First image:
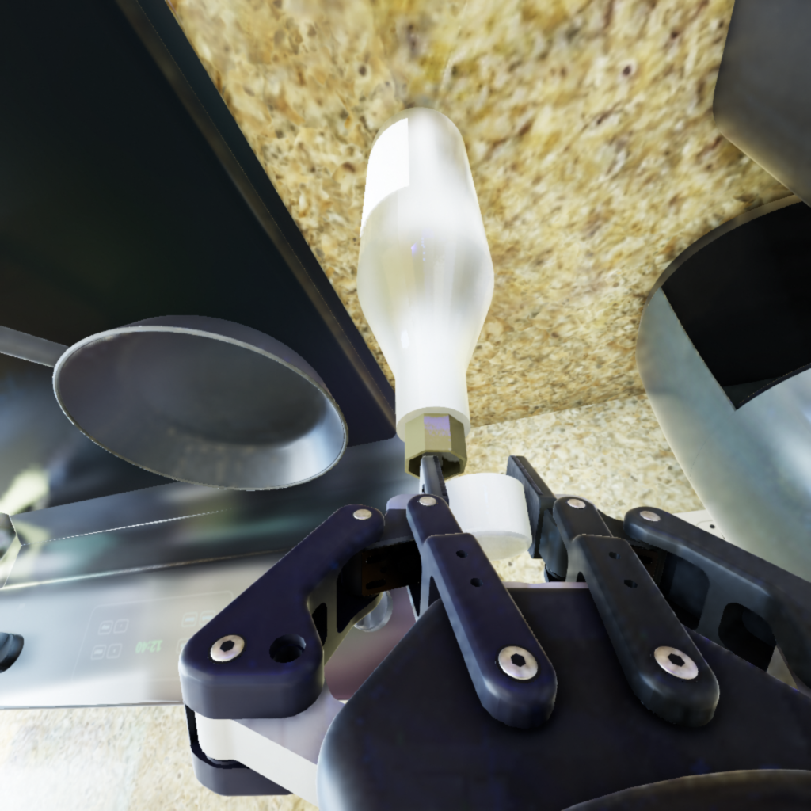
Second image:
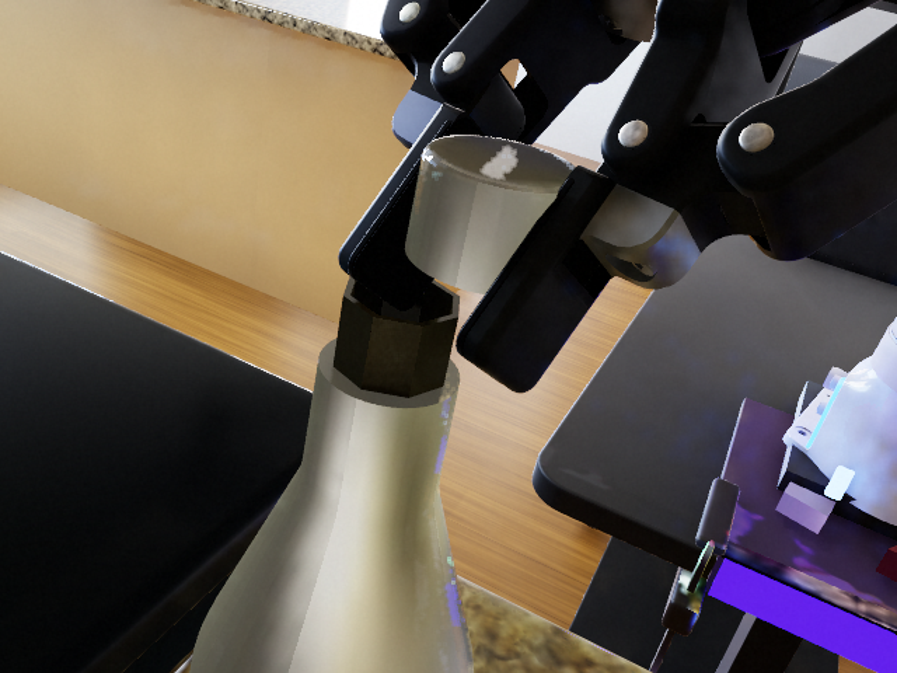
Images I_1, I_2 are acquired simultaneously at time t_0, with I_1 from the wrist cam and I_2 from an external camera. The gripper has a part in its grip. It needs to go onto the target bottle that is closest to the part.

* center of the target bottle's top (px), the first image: (435, 466)
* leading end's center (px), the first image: (479, 493)
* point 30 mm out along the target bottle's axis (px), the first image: (439, 542)
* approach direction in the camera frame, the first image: [-0.01, -0.79, 0.62]
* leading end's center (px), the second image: (484, 259)
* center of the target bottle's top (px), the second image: (403, 295)
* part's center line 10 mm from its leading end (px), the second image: (495, 210)
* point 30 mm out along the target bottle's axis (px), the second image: (429, 153)
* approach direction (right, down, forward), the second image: [-0.19, 0.86, 0.47]
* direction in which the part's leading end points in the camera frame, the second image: [-0.18, 0.86, 0.48]
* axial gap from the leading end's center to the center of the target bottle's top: 13.9 mm
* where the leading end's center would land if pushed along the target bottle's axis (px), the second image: (470, 323)
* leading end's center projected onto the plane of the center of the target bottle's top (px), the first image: (475, 459)

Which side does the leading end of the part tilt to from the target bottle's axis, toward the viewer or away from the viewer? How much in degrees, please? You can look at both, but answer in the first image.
1° toward

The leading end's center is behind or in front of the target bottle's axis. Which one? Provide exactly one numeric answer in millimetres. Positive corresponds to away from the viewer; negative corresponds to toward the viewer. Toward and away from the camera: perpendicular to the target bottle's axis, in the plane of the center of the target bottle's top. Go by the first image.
-2.5

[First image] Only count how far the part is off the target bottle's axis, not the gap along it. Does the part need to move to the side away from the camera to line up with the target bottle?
Yes

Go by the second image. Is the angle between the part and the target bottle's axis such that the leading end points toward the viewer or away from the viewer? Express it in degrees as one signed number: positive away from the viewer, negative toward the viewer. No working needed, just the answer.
1

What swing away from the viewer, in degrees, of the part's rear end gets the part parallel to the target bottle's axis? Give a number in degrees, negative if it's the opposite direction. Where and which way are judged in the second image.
1
